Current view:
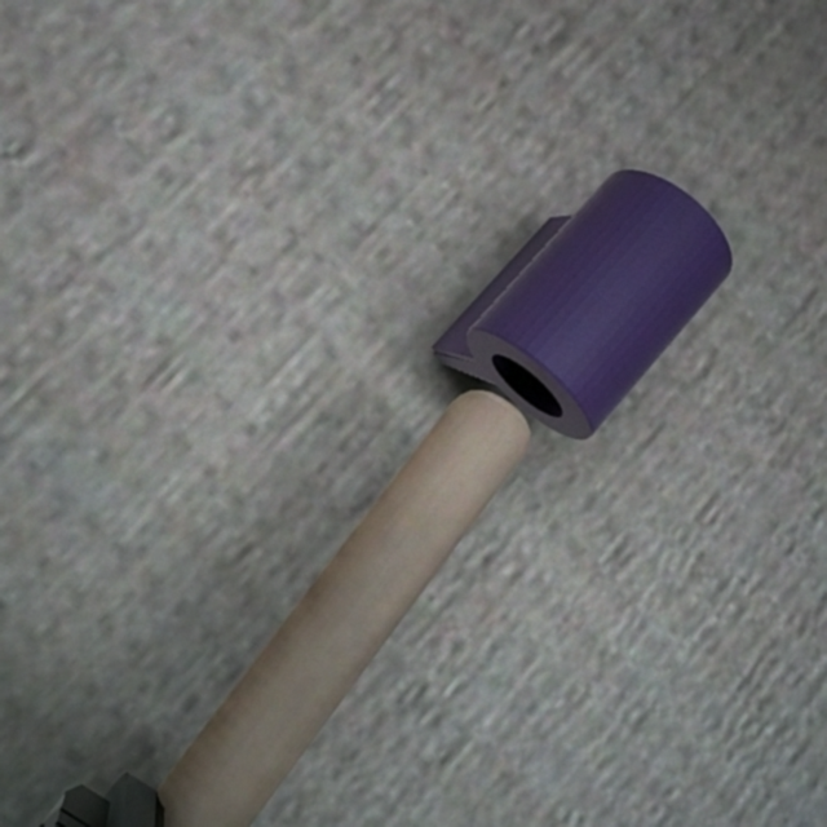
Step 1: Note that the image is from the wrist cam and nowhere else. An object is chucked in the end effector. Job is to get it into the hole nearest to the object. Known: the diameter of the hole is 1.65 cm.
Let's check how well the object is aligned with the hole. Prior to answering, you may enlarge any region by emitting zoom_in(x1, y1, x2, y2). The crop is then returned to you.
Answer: zoom_in(270, 300, 740, 770)
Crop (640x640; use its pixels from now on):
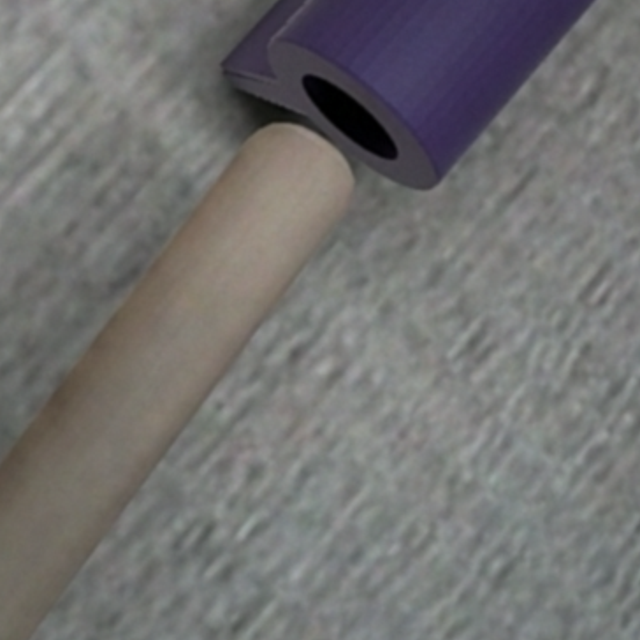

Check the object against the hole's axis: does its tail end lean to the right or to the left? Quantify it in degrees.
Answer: 5° right

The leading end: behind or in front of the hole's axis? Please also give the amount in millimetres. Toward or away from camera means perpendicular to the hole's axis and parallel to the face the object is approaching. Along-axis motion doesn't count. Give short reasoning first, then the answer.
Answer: Leading end at [319, 145], hole at [349, 117]
Gap along the axis ≈ 7.7 mm
Pushed straight in, it lands at [359, 100]
Its miss has a component of 19.8 px toward the viewer
Scale that way ≈ 2.2 px/mm
Offset = 19.8 / 2.2 = 9.0 mm
Answer: 9.0 mm in front

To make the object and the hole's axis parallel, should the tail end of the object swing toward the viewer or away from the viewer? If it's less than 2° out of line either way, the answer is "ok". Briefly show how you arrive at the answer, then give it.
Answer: Leading end at [319, 145]
50 mm back along its center line: [74, 481]
If it were straight, that would be at [44, 456]
The difference has a component of 0.3 px away from the viewer
At about 0.84 px/mm, that's 0.3 / 0.84 = 0.4 mm
Its tail end leans asin(0.4 / 50) = 0° that way
Answer: ok

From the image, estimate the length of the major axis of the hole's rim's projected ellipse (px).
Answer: 125

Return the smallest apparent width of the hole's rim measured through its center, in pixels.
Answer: 34

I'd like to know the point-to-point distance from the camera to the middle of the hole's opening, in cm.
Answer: 16.0 cm

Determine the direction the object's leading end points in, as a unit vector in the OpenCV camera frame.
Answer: [0.59, -0.79, 0.17]

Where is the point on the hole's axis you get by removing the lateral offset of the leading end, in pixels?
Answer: [311, 160]
